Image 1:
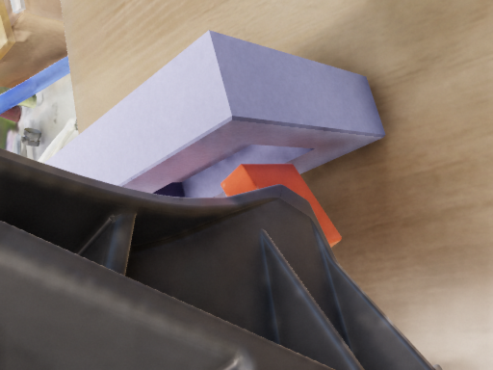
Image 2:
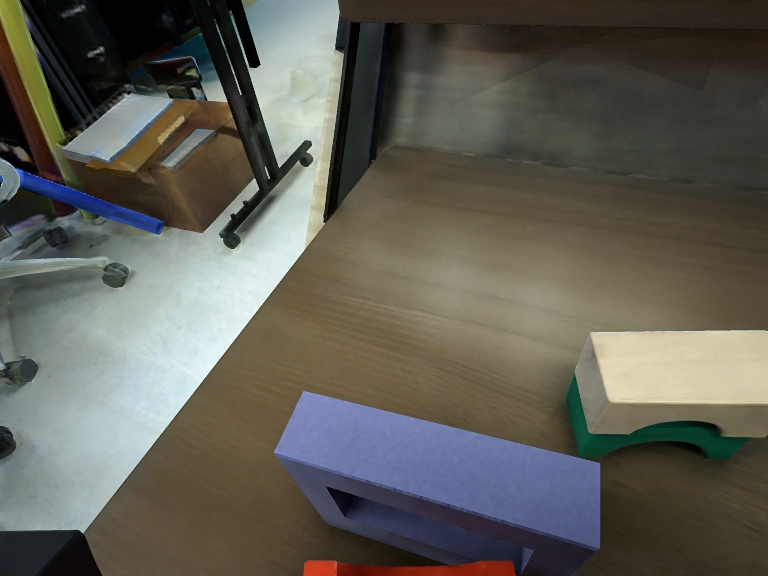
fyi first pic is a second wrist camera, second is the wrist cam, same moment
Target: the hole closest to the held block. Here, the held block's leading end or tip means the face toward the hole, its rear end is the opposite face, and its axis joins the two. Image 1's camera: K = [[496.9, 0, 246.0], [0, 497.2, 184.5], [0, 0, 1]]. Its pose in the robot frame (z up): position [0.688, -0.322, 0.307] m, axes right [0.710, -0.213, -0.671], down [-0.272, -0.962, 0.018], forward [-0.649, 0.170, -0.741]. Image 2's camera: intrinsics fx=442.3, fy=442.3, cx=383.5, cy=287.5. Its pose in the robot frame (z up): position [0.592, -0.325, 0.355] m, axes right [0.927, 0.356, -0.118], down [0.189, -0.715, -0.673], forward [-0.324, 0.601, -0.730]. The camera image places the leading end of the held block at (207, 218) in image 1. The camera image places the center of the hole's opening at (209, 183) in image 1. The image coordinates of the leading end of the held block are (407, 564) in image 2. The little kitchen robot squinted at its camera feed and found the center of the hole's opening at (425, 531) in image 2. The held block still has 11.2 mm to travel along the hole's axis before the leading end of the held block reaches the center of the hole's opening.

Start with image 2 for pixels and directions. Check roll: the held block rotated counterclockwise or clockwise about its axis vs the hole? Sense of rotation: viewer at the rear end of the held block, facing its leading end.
Clockwise
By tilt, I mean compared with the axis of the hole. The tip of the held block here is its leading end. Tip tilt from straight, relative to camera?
4° toward the camera.
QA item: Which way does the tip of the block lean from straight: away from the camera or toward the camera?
The tip leans 4° toward the camera.
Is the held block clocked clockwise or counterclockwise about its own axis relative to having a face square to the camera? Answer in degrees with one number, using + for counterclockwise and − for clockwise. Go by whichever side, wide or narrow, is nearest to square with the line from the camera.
-1
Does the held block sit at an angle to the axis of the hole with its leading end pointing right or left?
Left
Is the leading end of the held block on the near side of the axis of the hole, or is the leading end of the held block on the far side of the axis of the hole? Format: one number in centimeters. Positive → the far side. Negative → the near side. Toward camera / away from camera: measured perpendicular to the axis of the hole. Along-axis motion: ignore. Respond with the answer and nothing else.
-0.21
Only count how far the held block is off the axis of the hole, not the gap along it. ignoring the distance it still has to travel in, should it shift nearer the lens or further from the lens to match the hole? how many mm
further from the lens, 2.1 mm
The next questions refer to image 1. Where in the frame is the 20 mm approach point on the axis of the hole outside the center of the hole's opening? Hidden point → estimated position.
(224, 241)
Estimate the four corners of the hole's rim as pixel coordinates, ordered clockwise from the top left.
(113, 214), (242, 143), (315, 148), (187, 209)
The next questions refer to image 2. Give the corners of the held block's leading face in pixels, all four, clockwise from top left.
(304, 559), (513, 560), (495, 569), (318, 568)
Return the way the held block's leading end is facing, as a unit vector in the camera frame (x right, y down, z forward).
[0.01, -0.80, 0.60]
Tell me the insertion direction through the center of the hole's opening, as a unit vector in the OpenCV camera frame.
[0.30, -0.72, 0.62]
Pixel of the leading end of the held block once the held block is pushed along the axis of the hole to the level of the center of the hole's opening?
(416, 526)
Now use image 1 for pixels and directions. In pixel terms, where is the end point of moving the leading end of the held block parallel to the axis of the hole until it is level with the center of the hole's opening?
(199, 185)
